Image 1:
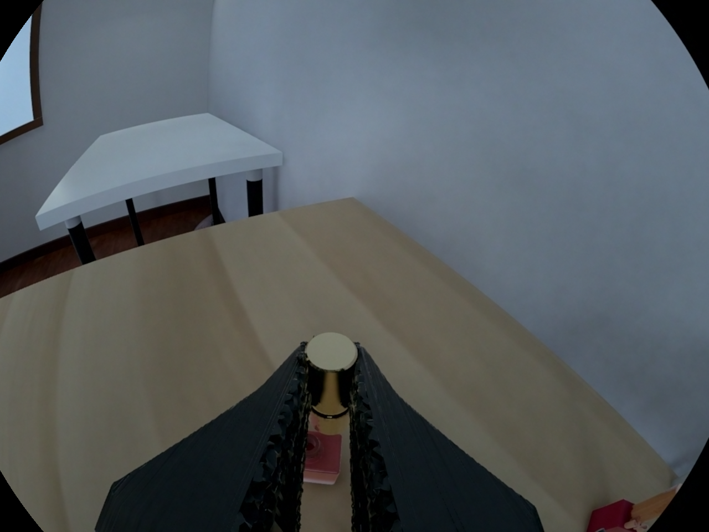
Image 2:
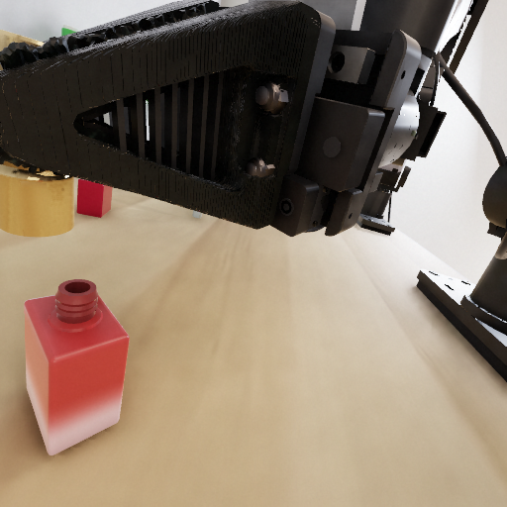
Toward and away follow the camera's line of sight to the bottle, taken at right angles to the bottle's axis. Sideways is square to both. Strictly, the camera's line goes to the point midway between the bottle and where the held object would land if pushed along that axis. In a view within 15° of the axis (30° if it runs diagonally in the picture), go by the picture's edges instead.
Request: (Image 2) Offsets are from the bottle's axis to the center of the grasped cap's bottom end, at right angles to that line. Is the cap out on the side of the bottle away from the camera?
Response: Yes

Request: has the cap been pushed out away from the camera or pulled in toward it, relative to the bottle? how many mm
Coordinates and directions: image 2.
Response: pushed out away from the camera, 6.0 mm

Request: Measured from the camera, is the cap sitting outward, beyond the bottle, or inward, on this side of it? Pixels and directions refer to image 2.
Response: Outward

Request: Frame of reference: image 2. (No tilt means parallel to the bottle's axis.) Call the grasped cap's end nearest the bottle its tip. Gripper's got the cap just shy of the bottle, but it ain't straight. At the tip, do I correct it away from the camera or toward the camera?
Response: Toward

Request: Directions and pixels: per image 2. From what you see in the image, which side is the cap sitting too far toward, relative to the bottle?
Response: The left

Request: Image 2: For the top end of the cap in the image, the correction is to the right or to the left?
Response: right

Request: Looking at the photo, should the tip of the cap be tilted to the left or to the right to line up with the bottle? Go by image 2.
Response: To the left.
